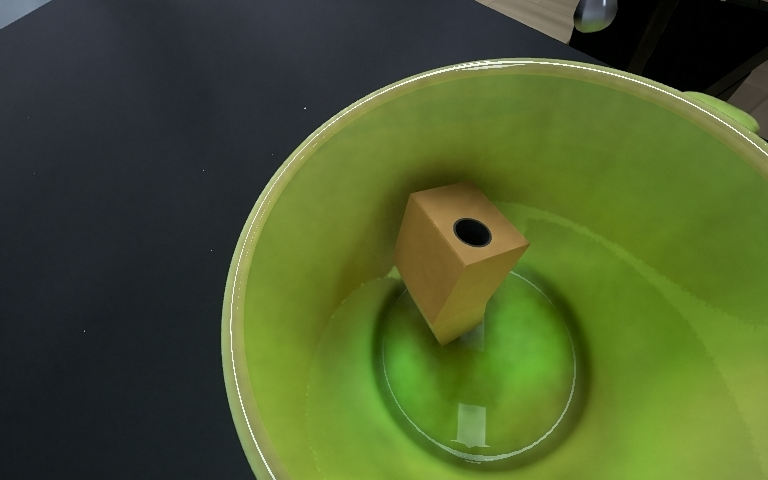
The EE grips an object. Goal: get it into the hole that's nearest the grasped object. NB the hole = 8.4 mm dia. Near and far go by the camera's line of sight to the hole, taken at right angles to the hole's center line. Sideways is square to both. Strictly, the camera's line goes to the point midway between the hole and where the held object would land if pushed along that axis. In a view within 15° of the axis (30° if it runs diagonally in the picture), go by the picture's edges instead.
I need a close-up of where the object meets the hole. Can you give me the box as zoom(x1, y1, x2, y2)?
zoom(410, 0, 740, 330)
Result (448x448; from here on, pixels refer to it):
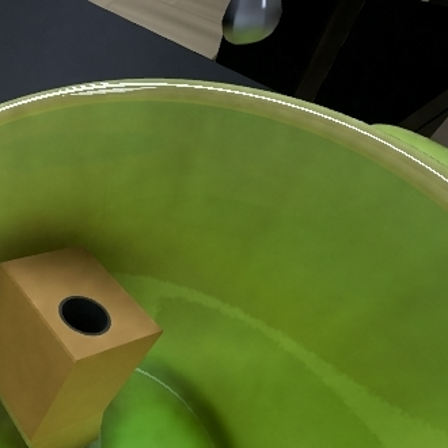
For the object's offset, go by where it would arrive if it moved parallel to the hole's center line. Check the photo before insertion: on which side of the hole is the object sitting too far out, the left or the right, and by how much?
The right, 1.6 mm
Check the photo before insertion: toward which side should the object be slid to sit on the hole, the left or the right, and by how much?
The left, 1.6 mm
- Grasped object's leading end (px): (247, 40)
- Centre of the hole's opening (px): (84, 315)
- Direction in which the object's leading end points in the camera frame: [0.22, 0.74, 0.63]
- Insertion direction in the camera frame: [-0.15, 0.65, 0.74]
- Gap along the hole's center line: 43.7 mm
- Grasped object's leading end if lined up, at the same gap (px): (231, 36)
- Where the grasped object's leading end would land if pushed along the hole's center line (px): (93, 317)
